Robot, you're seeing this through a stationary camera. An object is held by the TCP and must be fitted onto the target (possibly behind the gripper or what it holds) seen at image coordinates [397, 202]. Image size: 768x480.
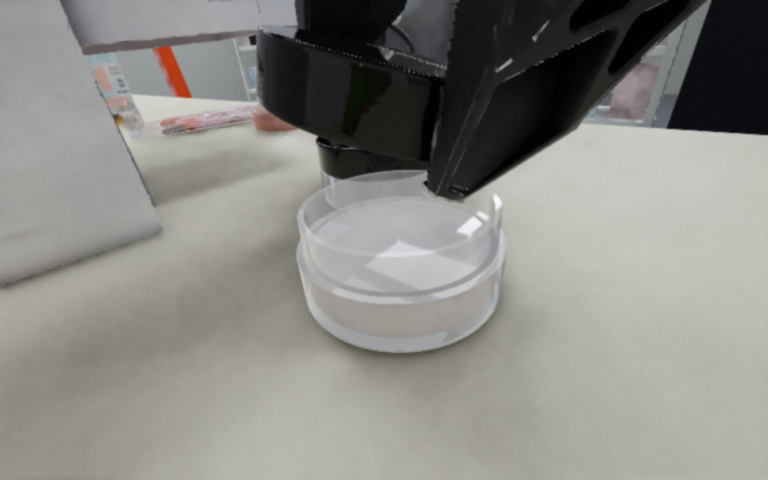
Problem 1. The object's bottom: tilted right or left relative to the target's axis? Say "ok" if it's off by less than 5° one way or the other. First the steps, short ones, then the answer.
Bottom at (388, 116)
10 mm back along its center line: (399, 64)
If it were straight, that would be at (385, 63)
The difference has a component of 13.5 px right
At about 5.12 px/mm, that's 13.5 / 5.12 = 2.6 mm
Its upper end leans asin(2.6 / 10) = 15° that way, so its bottom points left
Answer: left

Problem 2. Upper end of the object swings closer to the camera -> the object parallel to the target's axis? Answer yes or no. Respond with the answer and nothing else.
no

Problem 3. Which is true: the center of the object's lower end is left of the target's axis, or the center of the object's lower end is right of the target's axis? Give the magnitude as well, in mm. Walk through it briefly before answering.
Bottom at (388, 116), target at (397, 202)
Gap along the axis ≈ 19.8 mm
Pushed straight on, it lands at (393, 203)
Its miss has a component of 4.4 px left
Scale that way ≈ 4.15 px/mm
Offset = 4.4 / 4.15 = 1.1 mm
Answer: left, 1.1 mm
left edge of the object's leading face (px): (263, 90)
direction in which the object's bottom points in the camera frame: [-0.20, 0.83, 0.52]
